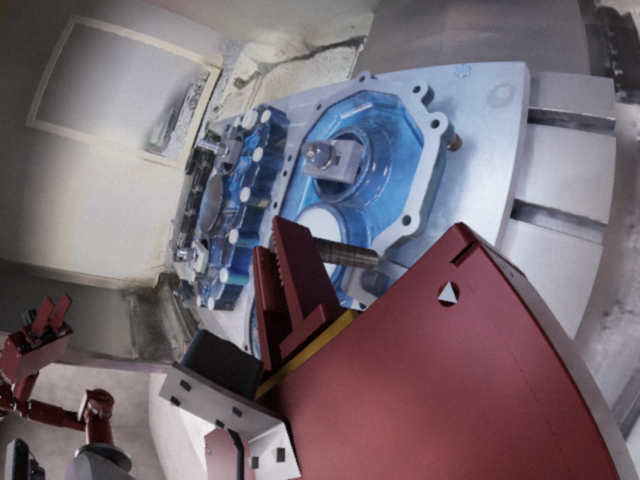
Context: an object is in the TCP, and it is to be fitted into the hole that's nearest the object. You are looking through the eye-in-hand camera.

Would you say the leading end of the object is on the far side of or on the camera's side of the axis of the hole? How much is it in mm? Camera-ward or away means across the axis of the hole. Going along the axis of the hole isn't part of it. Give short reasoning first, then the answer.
Leading end at (370, 259), hole at (383, 287)
Gap along the axis ≈ 12.6 mm
Pushed straight in, it lands at (380, 261)
Its miss has a component of 6.5 px away from the camera
Scale that way ≈ 1.04 px/mm
Offset = 6.5 / 1.04 = 6.2 mm
So: 6.2 mm to the far side
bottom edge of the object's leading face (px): (369, 269)
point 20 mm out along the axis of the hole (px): (366, 286)
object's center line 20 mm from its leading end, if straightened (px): (352, 255)
